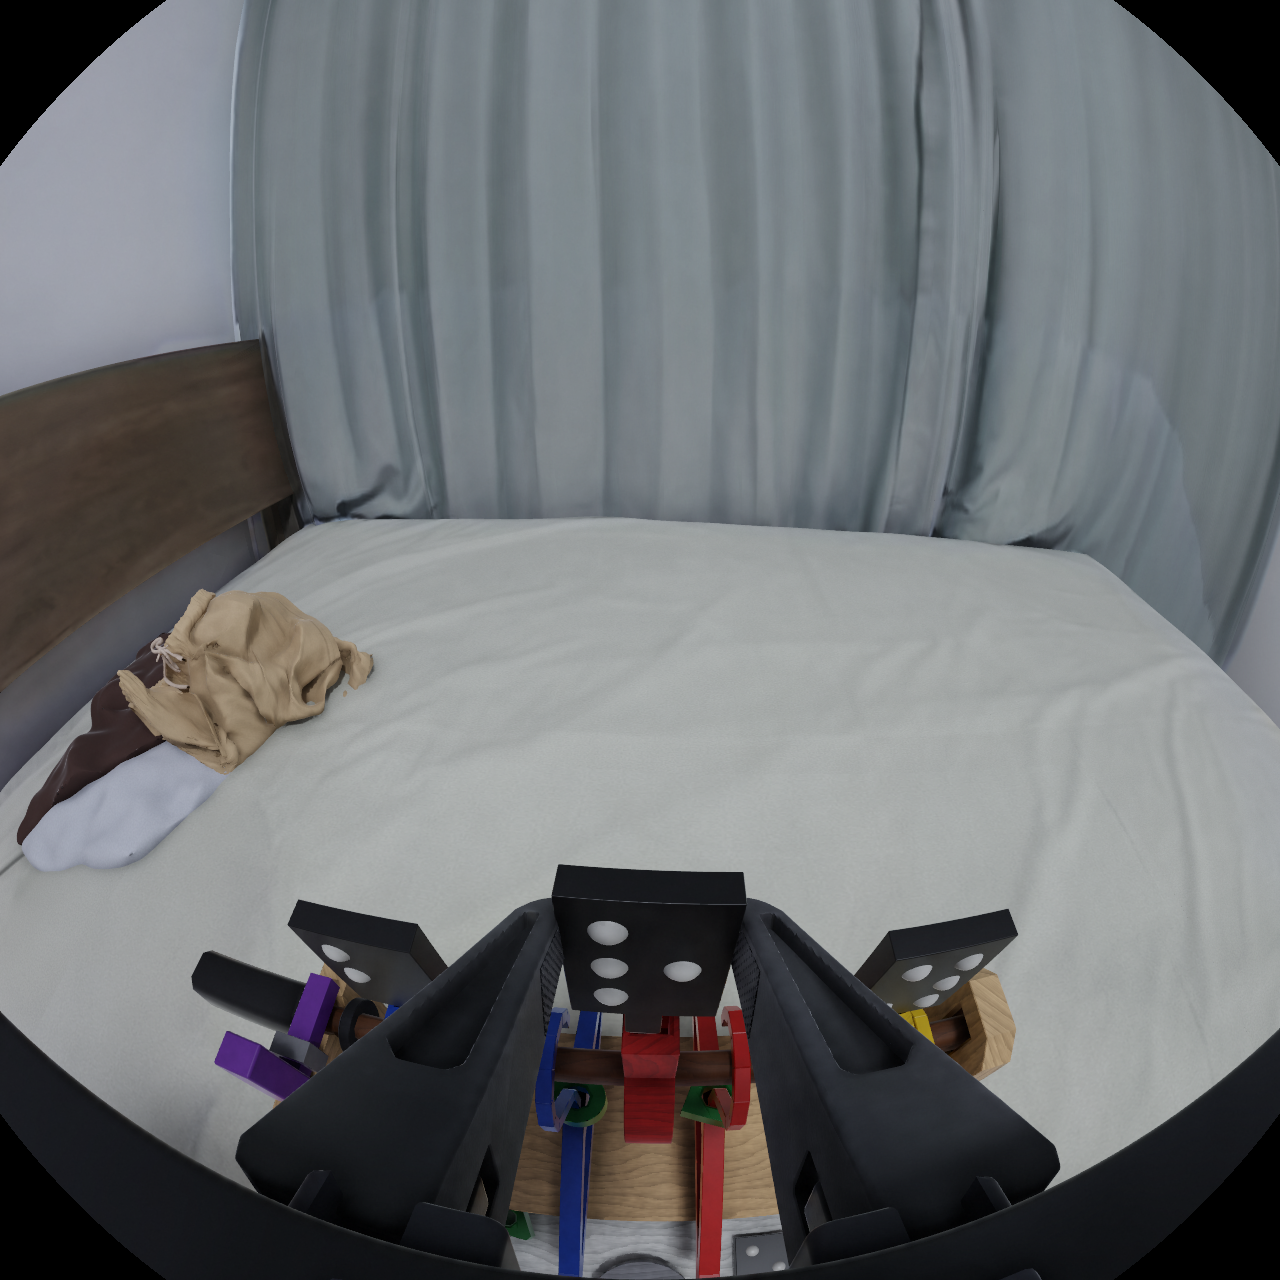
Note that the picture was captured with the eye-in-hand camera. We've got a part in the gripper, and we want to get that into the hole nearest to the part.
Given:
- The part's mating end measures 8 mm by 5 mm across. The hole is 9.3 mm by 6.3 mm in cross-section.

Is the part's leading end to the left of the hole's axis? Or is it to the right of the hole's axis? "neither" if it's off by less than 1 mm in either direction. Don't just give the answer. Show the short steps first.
Lower end at [643, 1027], hole at [651, 1022]
Gap along the axis ≈ 7.9 mm
Pushed straight in, it lands at [643, 1037]
Its miss has a component of 7.9 px to the left
Scale that way ≈ 4.11 px/mm
Offset = 7.9 / 4.11 = 1.9 mm
So: left
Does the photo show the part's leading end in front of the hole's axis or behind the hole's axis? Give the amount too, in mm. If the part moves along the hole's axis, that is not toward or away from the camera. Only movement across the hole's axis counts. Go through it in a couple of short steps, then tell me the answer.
Lower end at [643, 1027], hole at [651, 1022]
Gap along the axis ≈ 7.9 mm
Pushed straight in, it lands at [643, 1037]
Its miss has a component of 15.7 px toward the viewer
Scale that way ≈ 3.57 px/mm
Offset = 15.7 / 3.57 = 4.4 mm
So: 4.4 mm in front
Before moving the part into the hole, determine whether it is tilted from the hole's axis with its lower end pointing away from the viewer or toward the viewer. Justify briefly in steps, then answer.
If it were straight, the part would be seen about 19° from end-on
It's seen about 23° from end-on
Its top leans 23 - 19 = 4° away from the viewer, so its lower end points toward the viewer
So: toward
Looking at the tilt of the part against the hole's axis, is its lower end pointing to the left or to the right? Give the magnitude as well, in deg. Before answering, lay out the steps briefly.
Lower end at [643, 1027]
50 mm back along its center line: [648, 910]
If it were straight, that would be at [641, 928]
The difference has a component of 6.8 px to the right
At about 6.19 px/mm, that's 6.8 / 6.19 = 1.1 mm
Its top leans asin(1.1 / 50) = 1° that way, so its lower end points to the left
So: 1 deg left
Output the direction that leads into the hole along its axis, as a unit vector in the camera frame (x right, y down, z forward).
[0.01, 0.86, 0.50]
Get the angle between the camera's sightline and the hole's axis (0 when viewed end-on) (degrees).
20
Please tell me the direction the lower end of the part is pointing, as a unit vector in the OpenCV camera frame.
[-0.01, 0.90, 0.44]
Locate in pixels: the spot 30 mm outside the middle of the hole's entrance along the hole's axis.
[652, 974]
